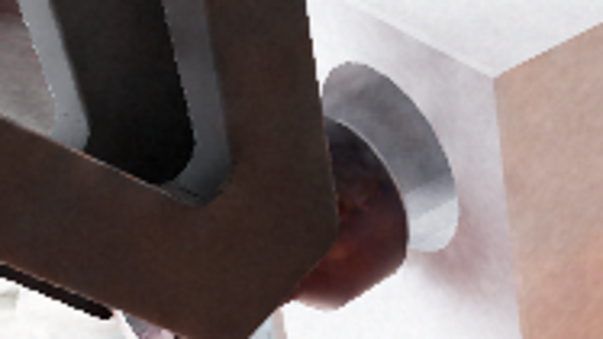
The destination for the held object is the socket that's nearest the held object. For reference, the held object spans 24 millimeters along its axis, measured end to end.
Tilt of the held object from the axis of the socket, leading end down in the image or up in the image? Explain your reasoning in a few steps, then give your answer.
Leading end at [360, 187]
10 mm back along its center line: [270, 238]
If it were straight, that would be at [269, 234]
The difference has a component of 3.6 px down in the image
At about 11.68 px/mm, that's 3.6 / 11.68 = 0.3 mm
Its back end leans asin(0.3 / 10) = 2° that way, so its leading end points up in the image
So: Up
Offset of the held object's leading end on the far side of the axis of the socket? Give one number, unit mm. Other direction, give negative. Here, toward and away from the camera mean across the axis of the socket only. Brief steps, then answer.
Leading end at [360, 187], socket at [387, 156]
Gap along the axis ≈ 3.2 mm
Pushed straight in, it lands at [388, 172]
Its miss has a component of 6.8 px away from the camera
Scale that way ≈ 5.46 px/mm
Offset = 6.8 / 5.46 = 1.2 mm
So: +1.2
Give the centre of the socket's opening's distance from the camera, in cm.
24.5 cm
